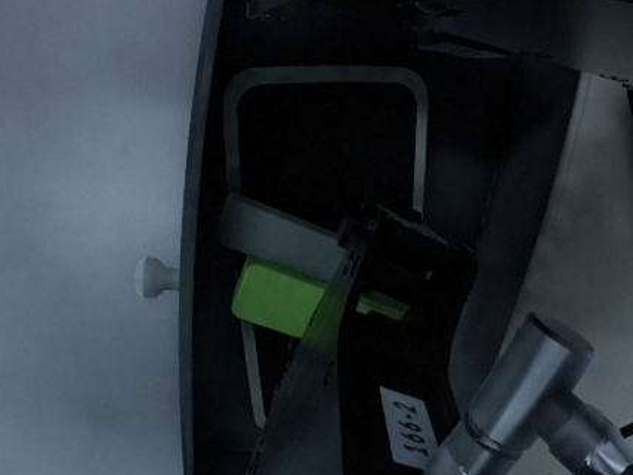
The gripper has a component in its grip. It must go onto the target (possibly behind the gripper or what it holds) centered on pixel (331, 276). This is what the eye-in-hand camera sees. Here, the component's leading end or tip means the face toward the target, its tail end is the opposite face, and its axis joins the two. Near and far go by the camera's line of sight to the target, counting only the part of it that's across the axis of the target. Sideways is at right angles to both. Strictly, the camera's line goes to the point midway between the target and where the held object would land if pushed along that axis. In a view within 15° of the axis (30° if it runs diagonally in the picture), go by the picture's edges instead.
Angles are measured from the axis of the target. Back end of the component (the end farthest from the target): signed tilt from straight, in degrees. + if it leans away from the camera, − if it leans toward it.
-4°
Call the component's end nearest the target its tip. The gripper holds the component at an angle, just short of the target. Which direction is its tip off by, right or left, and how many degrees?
Right, 4 degrees
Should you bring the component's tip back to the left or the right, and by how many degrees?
The left, 4°
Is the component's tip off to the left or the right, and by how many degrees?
The right, 4°
